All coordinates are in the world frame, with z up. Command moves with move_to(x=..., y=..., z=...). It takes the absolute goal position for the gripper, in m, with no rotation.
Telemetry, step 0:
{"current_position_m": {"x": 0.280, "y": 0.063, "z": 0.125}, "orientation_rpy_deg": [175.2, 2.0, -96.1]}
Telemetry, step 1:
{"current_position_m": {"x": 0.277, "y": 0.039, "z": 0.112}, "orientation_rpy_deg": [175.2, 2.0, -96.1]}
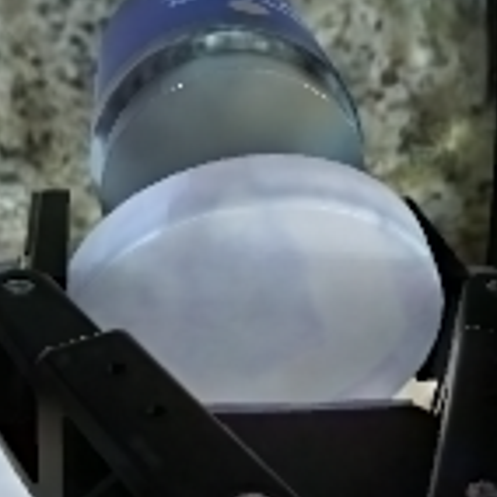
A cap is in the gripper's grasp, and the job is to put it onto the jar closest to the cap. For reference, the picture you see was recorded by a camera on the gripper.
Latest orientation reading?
[175.2, 2.0, -96.1]

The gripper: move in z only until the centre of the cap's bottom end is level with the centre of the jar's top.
move_to(x=0.277, y=0.039, z=0.073)
